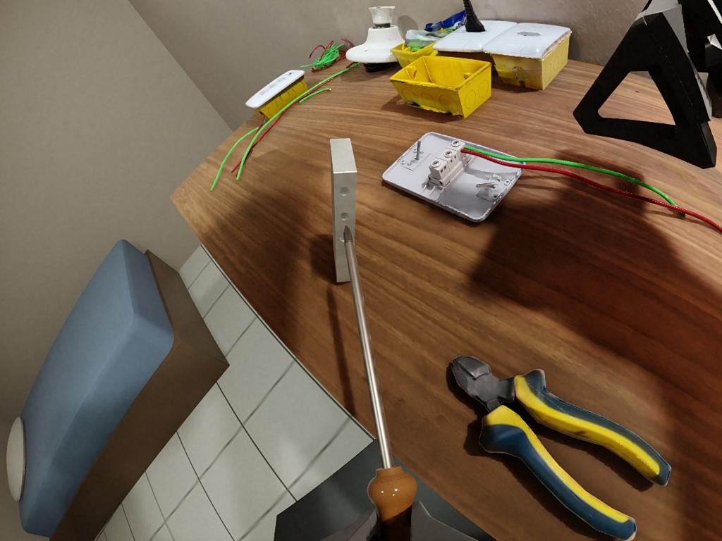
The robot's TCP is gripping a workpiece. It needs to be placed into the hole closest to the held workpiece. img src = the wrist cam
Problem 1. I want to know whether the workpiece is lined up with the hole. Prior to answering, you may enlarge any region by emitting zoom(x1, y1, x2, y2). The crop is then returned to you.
zoom(290, 170, 390, 270)
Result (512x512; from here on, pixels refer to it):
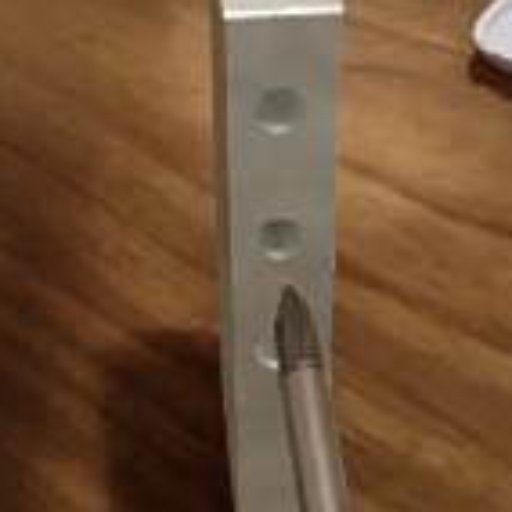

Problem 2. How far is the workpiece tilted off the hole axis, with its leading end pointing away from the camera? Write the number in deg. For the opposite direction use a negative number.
-8

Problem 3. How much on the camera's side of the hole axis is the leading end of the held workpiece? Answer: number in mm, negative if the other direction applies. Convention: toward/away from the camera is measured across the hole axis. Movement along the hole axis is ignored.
+0.1

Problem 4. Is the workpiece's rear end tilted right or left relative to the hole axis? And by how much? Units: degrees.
right, 1°

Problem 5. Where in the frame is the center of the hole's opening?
[280, 238]

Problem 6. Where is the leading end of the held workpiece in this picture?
[286, 286]

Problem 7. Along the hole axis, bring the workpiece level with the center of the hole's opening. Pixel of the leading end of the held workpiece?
[280, 238]

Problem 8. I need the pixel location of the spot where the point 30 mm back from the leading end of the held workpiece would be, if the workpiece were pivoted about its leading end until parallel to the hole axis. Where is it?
[311, 469]
